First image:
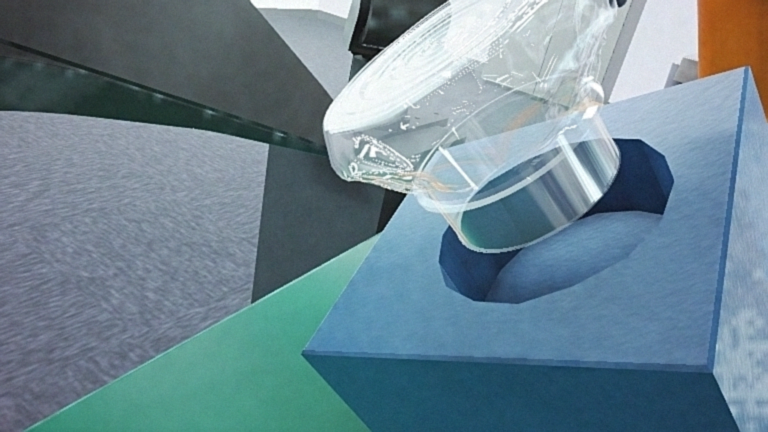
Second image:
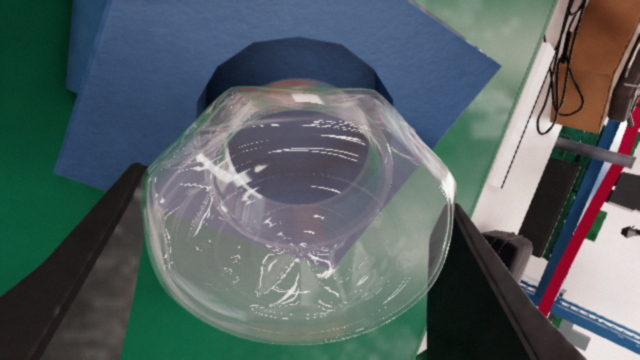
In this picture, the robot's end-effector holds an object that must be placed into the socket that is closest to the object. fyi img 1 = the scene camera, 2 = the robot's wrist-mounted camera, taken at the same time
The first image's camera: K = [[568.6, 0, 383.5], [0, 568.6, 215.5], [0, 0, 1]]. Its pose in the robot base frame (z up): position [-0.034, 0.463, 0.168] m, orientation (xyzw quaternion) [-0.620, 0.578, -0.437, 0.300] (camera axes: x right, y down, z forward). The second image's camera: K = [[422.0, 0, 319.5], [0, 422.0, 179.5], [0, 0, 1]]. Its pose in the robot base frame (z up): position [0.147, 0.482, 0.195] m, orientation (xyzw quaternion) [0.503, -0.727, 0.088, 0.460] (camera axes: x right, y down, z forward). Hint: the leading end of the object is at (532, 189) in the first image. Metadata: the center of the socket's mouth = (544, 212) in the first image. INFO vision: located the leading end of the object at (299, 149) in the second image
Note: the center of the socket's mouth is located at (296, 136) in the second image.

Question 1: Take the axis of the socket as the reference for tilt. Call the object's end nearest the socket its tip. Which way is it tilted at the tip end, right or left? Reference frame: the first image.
right
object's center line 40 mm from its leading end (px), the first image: (441, 47)
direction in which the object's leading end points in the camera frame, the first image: [0.57, 0.72, 0.39]
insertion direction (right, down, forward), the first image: [0.53, 0.74, 0.41]
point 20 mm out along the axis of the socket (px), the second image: (301, 175)
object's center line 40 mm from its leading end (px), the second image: (301, 248)
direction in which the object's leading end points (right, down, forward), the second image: [-0.05, -0.57, 0.82]
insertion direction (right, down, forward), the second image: [-0.11, -0.57, 0.81]
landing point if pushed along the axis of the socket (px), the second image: (297, 136)
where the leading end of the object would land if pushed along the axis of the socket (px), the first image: (544, 211)
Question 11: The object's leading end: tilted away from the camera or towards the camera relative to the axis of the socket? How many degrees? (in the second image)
away, 1°
